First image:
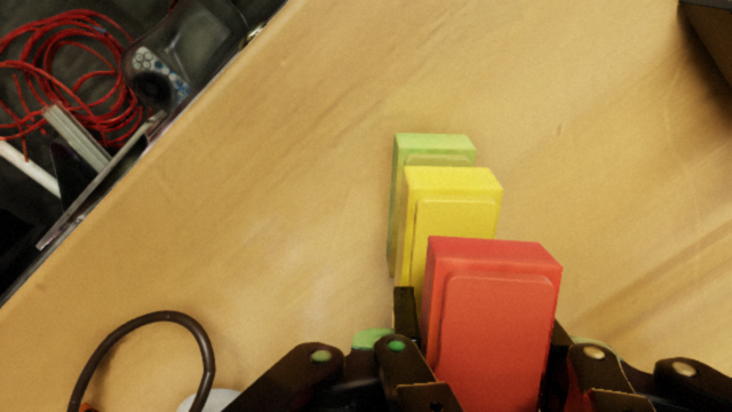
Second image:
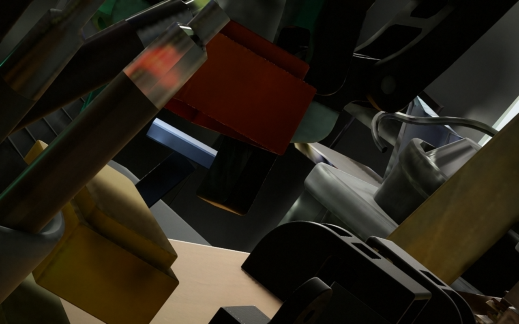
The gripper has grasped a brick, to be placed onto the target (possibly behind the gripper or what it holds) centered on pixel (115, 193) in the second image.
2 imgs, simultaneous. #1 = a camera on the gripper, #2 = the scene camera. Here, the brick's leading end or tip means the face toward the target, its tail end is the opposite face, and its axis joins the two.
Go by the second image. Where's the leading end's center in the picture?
(187, 112)

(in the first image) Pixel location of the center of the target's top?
(448, 275)

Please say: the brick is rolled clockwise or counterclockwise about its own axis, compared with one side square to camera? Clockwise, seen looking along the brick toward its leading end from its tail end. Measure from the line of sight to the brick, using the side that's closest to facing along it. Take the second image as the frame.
counterclockwise

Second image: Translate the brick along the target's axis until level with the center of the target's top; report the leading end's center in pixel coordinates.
(123, 199)

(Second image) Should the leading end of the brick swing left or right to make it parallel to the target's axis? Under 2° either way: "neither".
left

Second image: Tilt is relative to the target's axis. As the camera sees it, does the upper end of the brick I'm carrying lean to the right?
No

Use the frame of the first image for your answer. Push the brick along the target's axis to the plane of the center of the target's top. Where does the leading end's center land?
(453, 281)

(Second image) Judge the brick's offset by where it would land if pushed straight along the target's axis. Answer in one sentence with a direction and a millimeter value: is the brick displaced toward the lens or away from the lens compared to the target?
It is displaced 1.7 mm toward the lens.

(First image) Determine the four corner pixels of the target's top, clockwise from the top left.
(417, 199), (500, 201), (475, 339), (404, 339)

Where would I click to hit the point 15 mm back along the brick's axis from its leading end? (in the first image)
(481, 365)

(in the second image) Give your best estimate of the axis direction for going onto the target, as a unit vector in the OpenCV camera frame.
[-0.59, 0.80, 0.11]

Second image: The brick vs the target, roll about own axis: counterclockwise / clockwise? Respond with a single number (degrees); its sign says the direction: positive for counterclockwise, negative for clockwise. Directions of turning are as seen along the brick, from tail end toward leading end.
-1

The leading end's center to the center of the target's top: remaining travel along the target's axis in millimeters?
29.0 mm

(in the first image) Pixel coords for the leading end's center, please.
(471, 337)

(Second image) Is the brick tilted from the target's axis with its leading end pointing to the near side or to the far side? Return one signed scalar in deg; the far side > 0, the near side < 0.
-10

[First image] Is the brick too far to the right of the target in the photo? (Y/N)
Y

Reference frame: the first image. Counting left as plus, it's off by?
-0.8 mm

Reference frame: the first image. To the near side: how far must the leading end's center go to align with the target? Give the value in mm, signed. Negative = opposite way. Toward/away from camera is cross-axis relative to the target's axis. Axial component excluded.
+3.1

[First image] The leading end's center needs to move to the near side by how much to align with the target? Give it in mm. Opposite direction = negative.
+3.1
